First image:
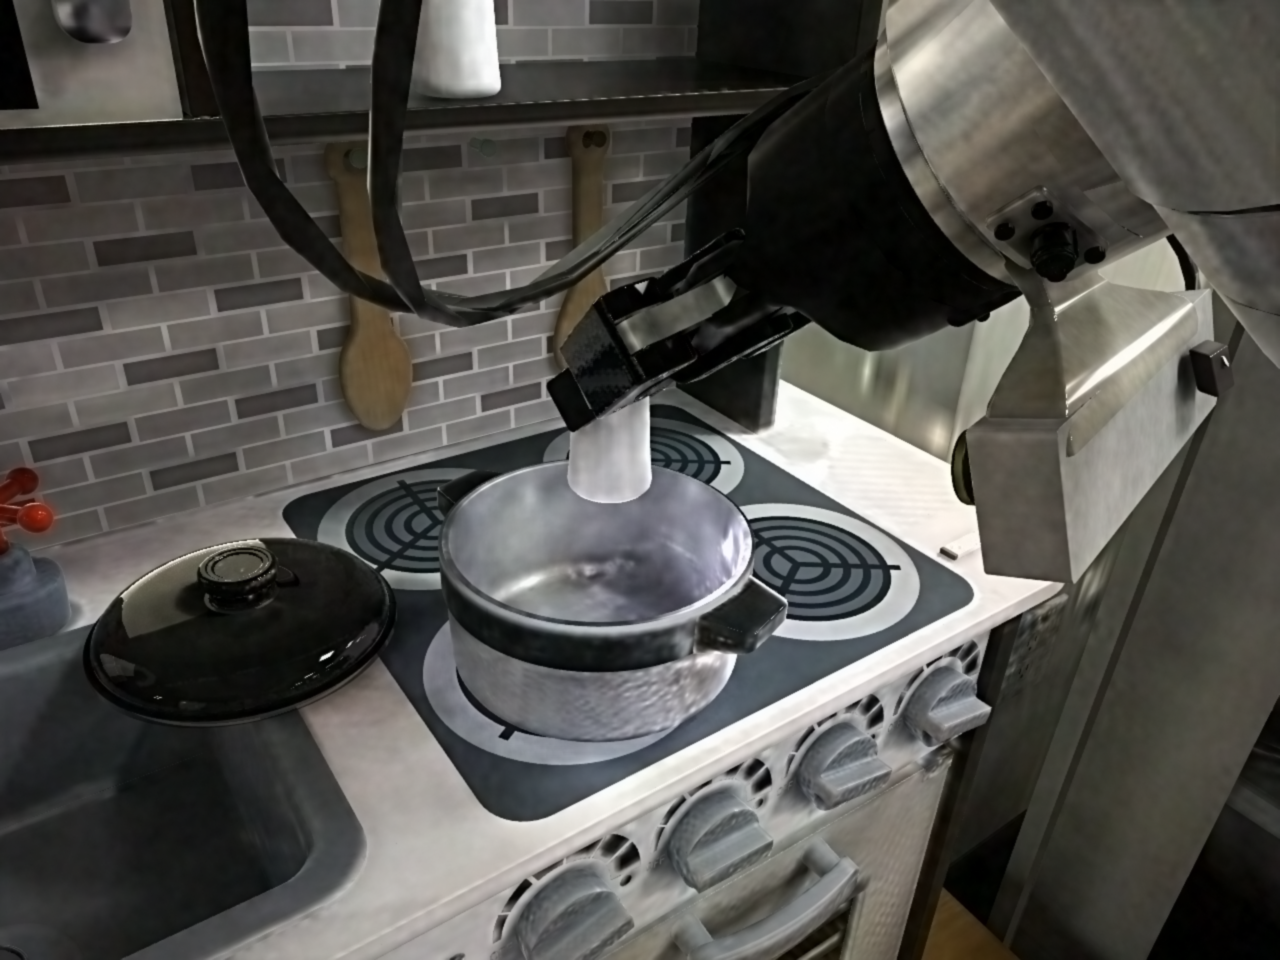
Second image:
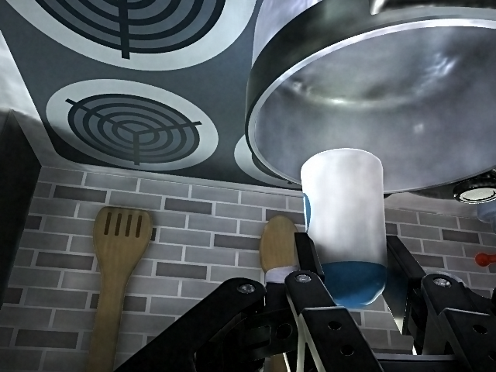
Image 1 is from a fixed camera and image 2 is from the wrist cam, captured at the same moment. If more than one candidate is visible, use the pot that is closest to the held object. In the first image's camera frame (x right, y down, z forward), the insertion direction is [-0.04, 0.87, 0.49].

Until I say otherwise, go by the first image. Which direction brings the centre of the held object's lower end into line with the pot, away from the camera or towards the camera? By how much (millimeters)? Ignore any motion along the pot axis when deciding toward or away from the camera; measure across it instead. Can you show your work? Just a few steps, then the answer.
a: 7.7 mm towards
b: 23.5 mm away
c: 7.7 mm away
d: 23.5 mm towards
The first image: leading end at (609, 484), pot at (598, 530)
The second image: leading end at (340, 165), pot at (394, 136)
Let g be the gap along the axis, d the offset away from the first image's camera, and s the offset to the right in the first image
s ≈ 4.2 mm
In the first image it looks 18.7 mm out along the axis: 0.85 g + 0.53 d = 18.7
In the second image it looks -23.4 mm across the axis (right is positive): -0.93 d - 0.37 s = -23.4
Solving: g = 7.4 mm, d = 23.5 mm
Answer: d
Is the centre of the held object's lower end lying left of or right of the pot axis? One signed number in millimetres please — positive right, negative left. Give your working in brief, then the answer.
Leading end at (609, 484), pot at (598, 530)
Gap along the axis ≈ 7.2 mm
Pushed straight in, it lands at (609, 499)
Its miss has a component of 10.5 px right
Scale that way ≈ 2.47 px/mm
Offset = 10.5 / 2.47 = 4.3 mm
Answer: 4.3
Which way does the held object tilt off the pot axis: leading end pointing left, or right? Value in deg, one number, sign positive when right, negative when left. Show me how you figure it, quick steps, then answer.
Leading end at (609, 484)
20 mm back along its center line: (610, 441)
If it were straight, that would be at (610, 441)
The difference has a component of 0.4 px left
At about 2.49 px/mm, that's 0.4 / 2.49 = 0.2 mm
Its rear end leans asin(0.2 / 20) = 1° that way, so its leading end points right
Answer: 1
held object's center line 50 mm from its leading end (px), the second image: (348, 280)
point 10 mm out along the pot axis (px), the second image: (397, 157)
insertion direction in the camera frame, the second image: [0.04, -0.91, 0.42]
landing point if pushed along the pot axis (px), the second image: (339, 150)
